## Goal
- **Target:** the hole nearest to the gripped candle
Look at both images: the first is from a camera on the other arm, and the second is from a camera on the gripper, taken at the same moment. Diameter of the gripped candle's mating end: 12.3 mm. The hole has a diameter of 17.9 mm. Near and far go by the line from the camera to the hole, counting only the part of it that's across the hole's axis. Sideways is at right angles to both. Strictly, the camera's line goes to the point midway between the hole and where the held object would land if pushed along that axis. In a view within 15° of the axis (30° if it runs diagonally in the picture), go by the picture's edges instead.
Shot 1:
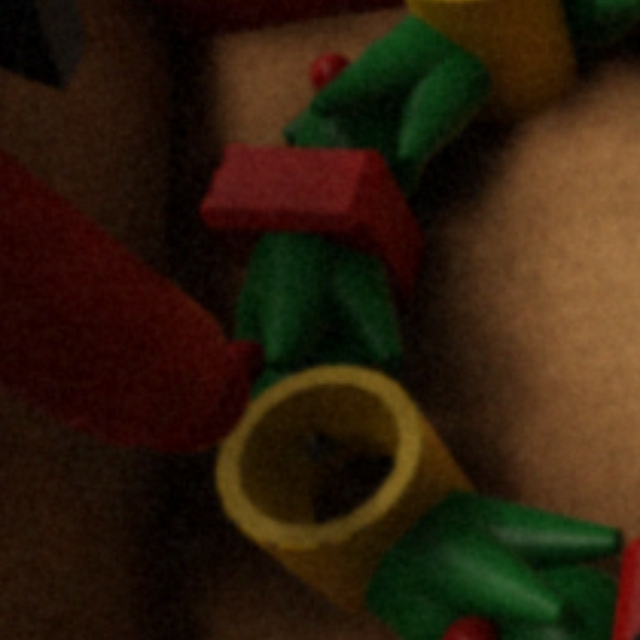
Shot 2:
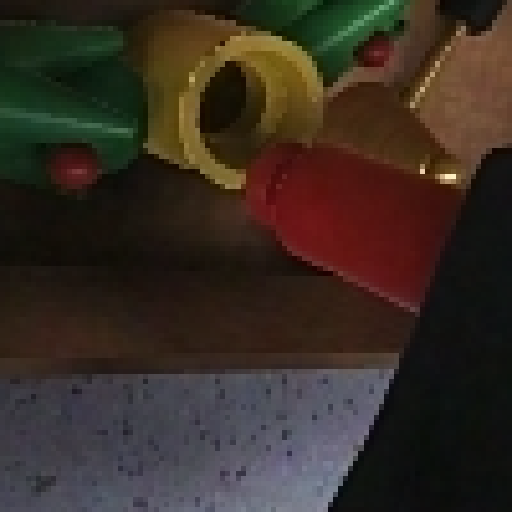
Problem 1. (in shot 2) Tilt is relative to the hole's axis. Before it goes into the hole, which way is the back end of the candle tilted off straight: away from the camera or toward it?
The back end is tilted 8.8° away from the camera.
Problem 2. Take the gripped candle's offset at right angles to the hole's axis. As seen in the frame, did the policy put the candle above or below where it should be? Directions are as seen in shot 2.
Below
